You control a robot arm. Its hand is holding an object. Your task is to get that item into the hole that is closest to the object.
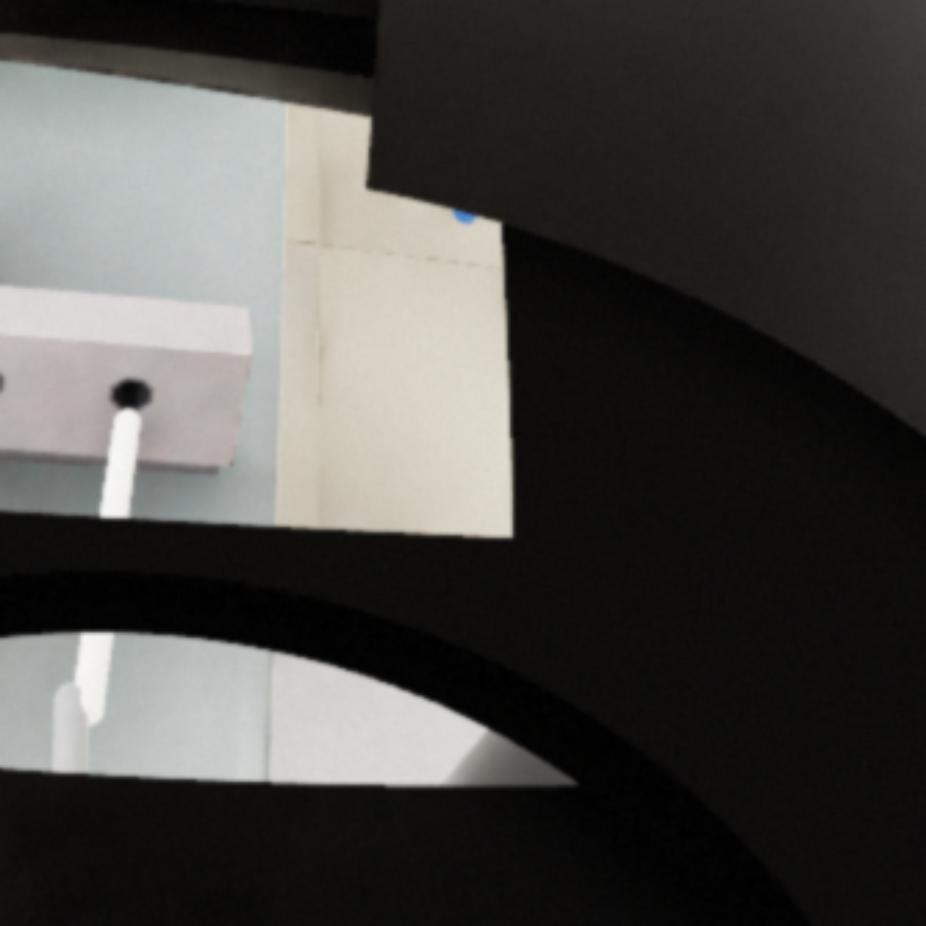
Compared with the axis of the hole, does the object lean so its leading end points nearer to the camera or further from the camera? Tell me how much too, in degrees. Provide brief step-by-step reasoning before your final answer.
If it were straight, the object would be seen about 37° from end-on
It's seen about 38° from end-on
Its rear end leans 38 - 37 = 1° further from the camera, so its leading end points nearer to the camera
=> 1° nearer
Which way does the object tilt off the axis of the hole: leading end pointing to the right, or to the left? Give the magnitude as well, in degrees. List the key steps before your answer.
Leading end at (127,414)
50 mm back along its center line: (121,563)
If it were straight, that would be at (122,561)
The difference has a component of 0.6 px to the left
At about 4.87 px/mm, that's 0.6 / 4.87 = 0.1 mm
Its rear end leans asin(0.1 / 50) = 0° that way
=> 0°
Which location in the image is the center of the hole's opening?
(131,394)
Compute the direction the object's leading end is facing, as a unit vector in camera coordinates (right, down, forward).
[-0.03, -0.64, 0.77]
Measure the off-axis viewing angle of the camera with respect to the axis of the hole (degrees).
36
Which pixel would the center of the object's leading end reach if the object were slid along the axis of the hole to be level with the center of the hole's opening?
(128,394)
